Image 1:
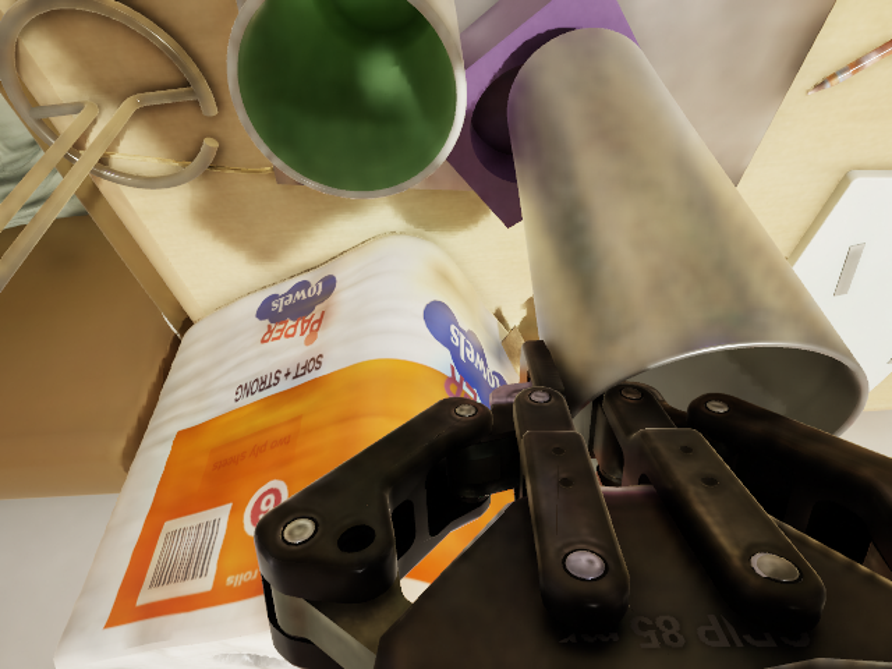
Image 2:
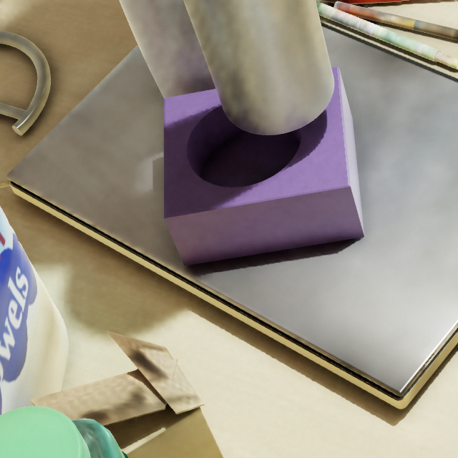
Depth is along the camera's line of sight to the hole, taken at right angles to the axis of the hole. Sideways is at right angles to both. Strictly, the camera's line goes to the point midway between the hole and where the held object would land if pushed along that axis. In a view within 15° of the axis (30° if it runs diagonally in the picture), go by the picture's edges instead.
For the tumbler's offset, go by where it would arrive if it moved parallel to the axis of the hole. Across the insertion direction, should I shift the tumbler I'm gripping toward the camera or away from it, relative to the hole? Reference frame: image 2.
I should shift it toward the camera.
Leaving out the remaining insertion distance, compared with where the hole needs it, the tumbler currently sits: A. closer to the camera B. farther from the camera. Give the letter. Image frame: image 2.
B
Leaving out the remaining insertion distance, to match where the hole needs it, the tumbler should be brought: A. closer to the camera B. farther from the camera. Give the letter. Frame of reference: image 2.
A
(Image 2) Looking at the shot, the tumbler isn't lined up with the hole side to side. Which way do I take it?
Left
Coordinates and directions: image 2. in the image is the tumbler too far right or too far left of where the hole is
too far right
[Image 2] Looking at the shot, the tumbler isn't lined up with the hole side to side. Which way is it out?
Right
